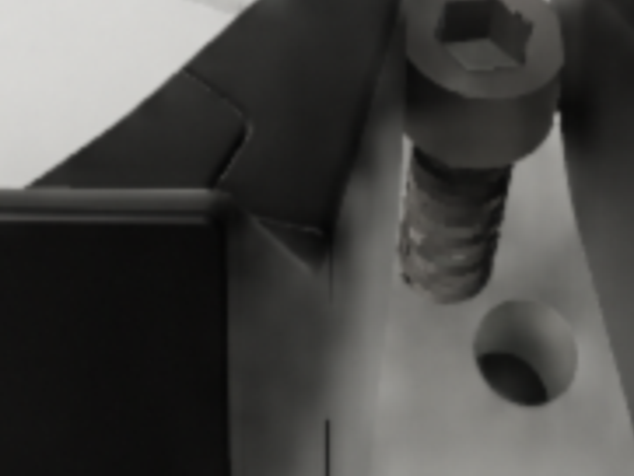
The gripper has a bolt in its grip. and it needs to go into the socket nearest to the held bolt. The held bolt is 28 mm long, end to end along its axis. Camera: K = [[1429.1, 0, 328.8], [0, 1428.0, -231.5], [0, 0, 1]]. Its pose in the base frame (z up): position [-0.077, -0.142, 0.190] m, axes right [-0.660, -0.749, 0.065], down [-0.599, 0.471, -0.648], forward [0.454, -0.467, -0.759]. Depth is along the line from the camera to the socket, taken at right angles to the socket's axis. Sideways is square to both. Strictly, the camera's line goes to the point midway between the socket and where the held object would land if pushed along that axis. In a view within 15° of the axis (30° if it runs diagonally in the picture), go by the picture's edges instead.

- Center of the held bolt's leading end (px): [444, 261]
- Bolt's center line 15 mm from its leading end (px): [463, 147]
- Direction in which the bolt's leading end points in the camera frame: [-0.05, 0.80, 0.59]
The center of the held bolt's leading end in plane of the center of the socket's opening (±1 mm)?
No
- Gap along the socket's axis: 9.4 mm
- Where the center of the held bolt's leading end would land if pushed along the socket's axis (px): [431, 301]
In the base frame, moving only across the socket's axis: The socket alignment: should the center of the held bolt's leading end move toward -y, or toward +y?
-y
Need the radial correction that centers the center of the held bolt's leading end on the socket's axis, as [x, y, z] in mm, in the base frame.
[-8.6, -3.5, 0.0]
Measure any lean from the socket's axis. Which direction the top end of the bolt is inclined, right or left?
It is inclined to the left.
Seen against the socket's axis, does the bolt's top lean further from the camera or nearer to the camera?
Further
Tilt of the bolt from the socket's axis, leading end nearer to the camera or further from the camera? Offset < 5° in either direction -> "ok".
Nearer
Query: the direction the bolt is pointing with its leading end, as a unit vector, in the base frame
[-0.18, 0.14, -0.97]
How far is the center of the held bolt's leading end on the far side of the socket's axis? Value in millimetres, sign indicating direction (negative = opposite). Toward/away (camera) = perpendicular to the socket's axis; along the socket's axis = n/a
+0.1
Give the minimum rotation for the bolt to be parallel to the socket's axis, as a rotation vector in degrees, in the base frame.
[-8, -10, 0]
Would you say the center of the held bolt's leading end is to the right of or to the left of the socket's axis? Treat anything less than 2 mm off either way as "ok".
Left
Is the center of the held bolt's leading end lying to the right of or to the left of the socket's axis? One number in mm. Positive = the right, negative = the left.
-9.3
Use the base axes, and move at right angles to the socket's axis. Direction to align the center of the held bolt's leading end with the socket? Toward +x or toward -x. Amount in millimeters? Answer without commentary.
-x, 8.6 mm
